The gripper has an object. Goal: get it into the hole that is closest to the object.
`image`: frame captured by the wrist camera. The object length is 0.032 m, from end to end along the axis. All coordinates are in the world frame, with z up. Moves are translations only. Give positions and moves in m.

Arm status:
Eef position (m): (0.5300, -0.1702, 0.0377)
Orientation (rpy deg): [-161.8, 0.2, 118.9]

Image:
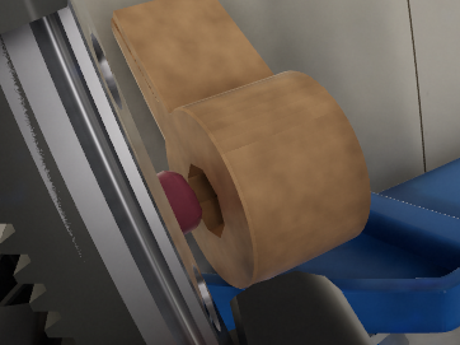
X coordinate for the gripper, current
0.5300
